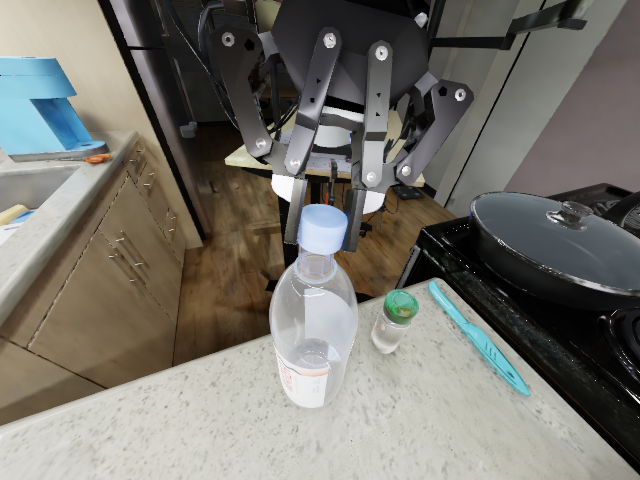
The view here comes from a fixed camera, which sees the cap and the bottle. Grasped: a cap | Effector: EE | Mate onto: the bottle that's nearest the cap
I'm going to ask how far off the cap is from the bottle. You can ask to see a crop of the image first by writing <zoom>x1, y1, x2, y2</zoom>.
<zoom>290, 180, 390, 280</zoom>
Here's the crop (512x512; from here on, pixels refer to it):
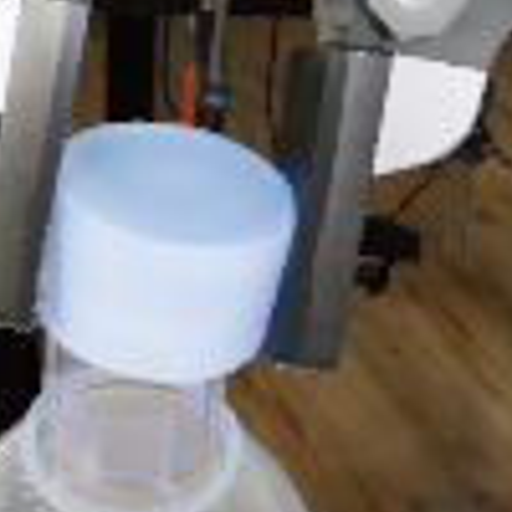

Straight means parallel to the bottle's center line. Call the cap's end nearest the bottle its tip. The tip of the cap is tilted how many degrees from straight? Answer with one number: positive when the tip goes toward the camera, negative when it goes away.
+5°

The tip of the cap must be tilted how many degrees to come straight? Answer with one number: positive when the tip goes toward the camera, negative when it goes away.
-5°

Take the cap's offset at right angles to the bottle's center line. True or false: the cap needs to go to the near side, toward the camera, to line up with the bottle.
True

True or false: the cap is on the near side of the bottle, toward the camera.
False

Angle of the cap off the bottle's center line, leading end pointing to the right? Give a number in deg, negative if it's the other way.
-8

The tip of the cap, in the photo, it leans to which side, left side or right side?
left

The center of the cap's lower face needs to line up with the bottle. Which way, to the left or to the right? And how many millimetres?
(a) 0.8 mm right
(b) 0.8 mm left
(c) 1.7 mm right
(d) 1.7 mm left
d

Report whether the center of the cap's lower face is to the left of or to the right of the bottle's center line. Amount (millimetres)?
Right, 1.7 mm

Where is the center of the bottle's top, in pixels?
(134, 348)

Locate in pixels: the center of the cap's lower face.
(149, 304)

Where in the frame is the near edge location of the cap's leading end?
(148, 381)

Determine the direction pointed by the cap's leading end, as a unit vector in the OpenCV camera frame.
[-0.17, 0.79, 0.58]

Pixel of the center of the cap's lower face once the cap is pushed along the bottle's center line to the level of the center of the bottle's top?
(148, 338)

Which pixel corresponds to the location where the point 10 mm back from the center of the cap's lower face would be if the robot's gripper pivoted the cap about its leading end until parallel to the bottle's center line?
(152, 242)
